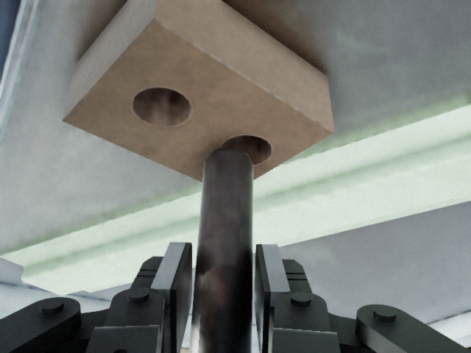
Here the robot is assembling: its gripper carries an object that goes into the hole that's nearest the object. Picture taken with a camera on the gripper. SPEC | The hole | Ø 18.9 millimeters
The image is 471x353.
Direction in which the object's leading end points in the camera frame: [0.03, -0.88, 0.47]
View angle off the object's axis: 60 deg
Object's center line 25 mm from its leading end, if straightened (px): (228, 219)
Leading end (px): (228, 158)
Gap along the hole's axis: 0.0034 m
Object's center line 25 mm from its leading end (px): (226, 221)
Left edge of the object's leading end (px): (206, 157)
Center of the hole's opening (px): (246, 151)
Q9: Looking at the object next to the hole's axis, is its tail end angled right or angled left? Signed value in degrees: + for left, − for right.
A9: +2
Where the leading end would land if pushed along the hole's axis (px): (228, 150)
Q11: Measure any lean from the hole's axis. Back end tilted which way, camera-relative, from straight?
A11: Away from the camera.
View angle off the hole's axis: 54 deg
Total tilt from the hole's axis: 5 deg
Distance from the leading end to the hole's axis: 0.0063 m
